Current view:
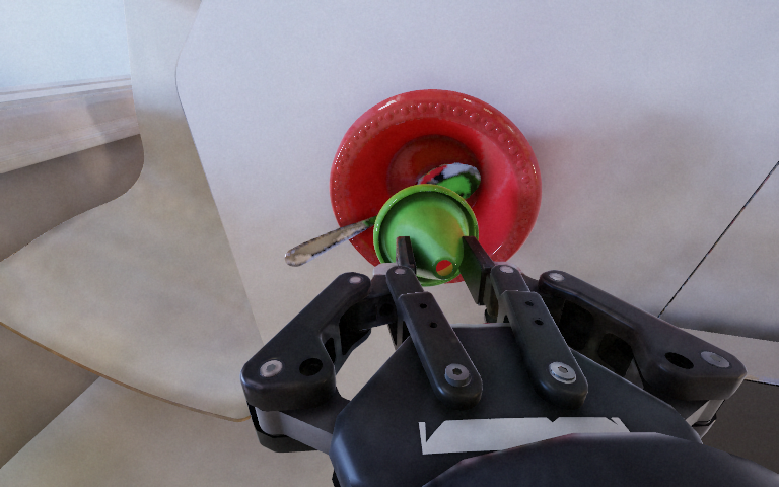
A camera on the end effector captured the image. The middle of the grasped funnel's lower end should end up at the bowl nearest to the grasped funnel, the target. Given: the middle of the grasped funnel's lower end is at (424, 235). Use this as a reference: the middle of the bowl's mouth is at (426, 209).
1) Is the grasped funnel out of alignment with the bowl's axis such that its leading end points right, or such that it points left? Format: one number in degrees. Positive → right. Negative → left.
-10

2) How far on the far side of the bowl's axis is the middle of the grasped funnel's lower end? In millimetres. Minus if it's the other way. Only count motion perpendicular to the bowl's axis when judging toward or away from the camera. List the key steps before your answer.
Leading end at (424, 235), bowl at (426, 209)
Gap along the axis ≈ 17.6 mm
Pushed straight in, it lands at (427, 222)
Its miss has a component of 12.5 px away from the camera
Scale that way ≈ 1.21 px/mm
Offset = 12.5 / 1.21 = 10.3 mm
Answer: 10.3

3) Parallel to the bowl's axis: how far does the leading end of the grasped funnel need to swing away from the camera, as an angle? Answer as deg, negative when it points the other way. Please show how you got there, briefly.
Leading end at (424, 235)
50 mm back along its center line: (437, 257)
If it were straight, that would be at (413, 283)
The difference has a component of 25.8 px towards the camera
At about 1.43 px/mm, that's 25.8 / 1.43 = 18.0 mm
Its back end leans asin(18.0 / 50) = 21° that way, so its leading end points away from the camera
Answer: -21
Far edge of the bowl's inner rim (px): (410, 278)
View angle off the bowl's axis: 28°
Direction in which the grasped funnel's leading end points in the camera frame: [-0.03, -0.26, 0.97]
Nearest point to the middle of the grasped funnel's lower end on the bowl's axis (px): (423, 221)
